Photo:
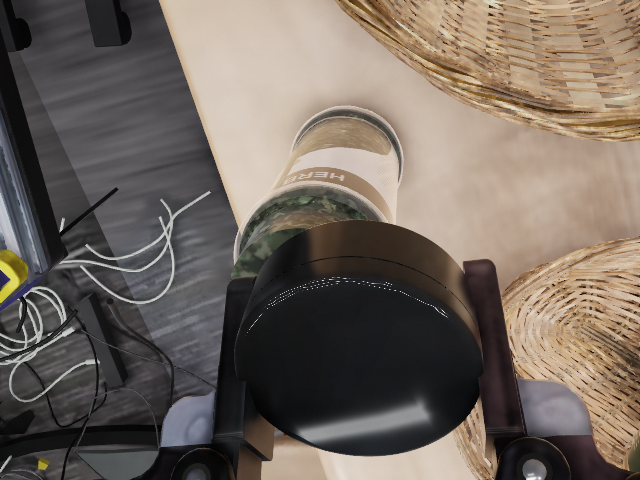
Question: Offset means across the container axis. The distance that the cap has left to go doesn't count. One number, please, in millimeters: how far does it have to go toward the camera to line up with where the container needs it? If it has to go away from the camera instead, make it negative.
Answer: -12.5 mm
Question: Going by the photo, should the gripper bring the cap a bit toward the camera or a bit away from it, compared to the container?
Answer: A bit away from the camera, 12.5 mm.
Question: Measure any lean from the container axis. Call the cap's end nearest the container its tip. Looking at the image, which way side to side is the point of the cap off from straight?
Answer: Left
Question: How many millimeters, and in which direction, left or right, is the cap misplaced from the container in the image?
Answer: 14.3 mm, right
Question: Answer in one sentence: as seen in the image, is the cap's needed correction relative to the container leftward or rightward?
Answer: Its needed correction is leftward.
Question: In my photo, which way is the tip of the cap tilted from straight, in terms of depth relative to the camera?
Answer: Toward the camera
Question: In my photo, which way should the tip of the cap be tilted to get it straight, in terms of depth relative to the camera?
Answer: Away from the camera
